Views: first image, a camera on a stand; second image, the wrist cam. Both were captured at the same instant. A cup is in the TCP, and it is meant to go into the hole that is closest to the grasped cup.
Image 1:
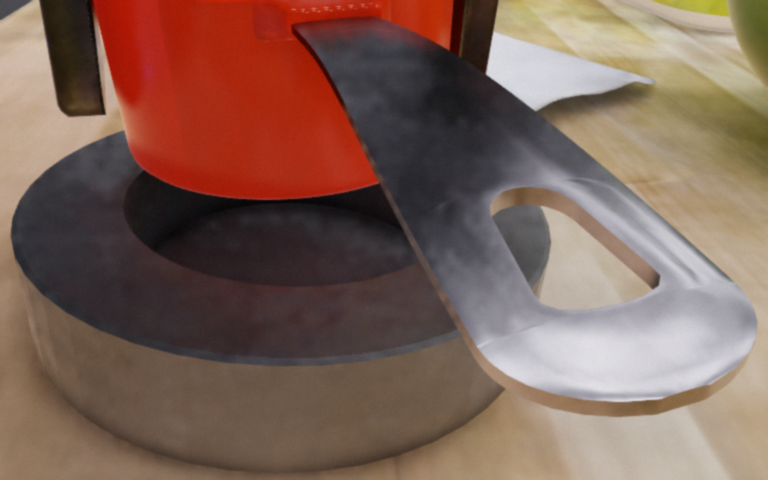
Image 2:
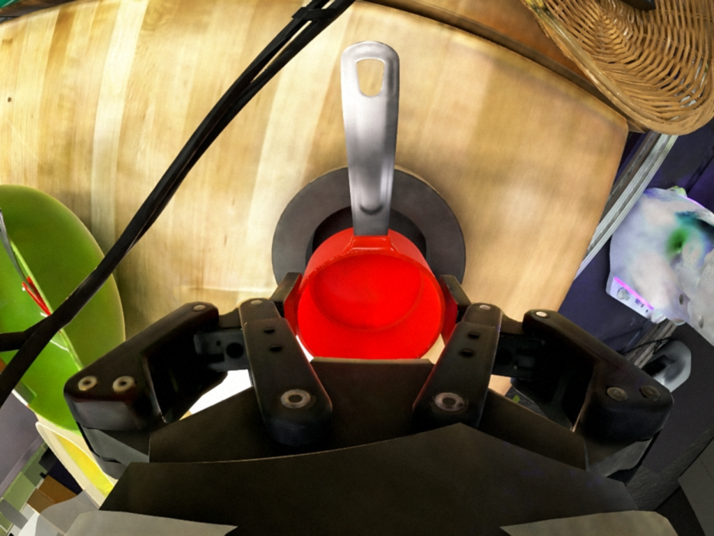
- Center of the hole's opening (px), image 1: (295, 195)
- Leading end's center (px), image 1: (290, 134)
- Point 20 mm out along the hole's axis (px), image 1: (297, 98)
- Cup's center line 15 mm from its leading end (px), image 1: (284, 58)
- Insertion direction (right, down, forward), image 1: [-0.08, 0.86, 0.50]
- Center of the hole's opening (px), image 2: (367, 266)
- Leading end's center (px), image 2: (366, 283)
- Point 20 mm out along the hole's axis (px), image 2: (365, 283)
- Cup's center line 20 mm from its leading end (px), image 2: (368, 305)
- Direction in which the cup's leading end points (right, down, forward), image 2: [-0.01, -0.43, 0.90]
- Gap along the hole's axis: 11.2 mm
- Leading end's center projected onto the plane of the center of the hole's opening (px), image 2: (367, 273)
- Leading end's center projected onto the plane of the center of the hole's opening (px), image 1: (289, 185)
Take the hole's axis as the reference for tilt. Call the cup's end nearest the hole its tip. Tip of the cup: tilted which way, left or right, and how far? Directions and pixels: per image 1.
5° to the right
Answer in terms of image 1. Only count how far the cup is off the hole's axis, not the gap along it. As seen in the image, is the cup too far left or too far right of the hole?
Too far left
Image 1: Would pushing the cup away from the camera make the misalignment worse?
Yes
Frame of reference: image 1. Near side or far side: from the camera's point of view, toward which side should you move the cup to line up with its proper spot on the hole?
Near side
